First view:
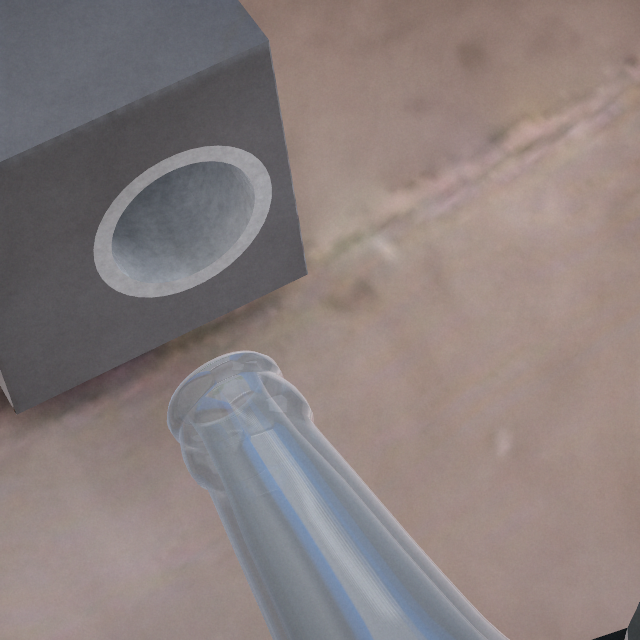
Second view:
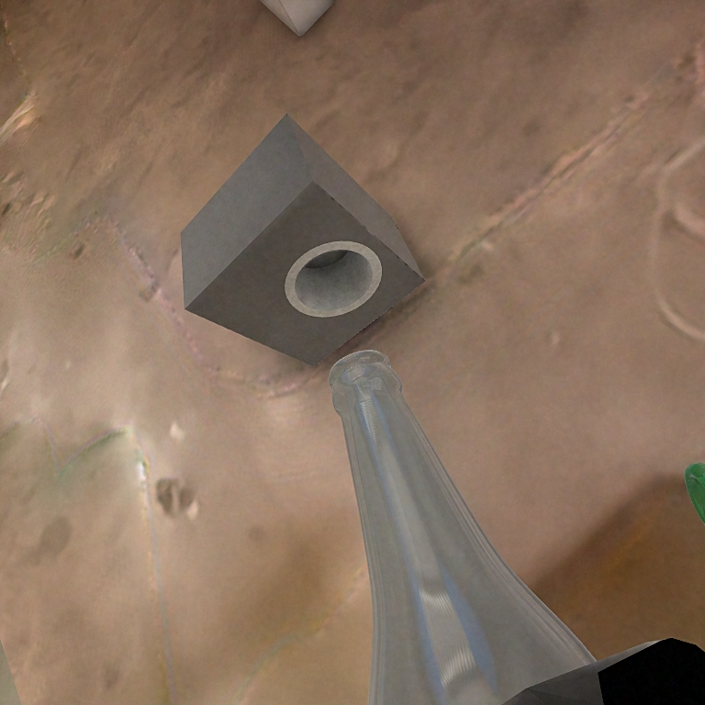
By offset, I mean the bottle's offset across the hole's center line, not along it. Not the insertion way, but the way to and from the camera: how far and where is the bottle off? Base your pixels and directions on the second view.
18 mm too far from the camera
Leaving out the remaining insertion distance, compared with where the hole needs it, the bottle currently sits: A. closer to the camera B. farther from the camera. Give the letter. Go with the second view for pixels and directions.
B
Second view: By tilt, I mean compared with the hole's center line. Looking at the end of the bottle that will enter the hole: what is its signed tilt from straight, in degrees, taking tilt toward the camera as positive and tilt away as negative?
3°
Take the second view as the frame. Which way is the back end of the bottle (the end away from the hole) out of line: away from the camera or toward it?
Away from the camera
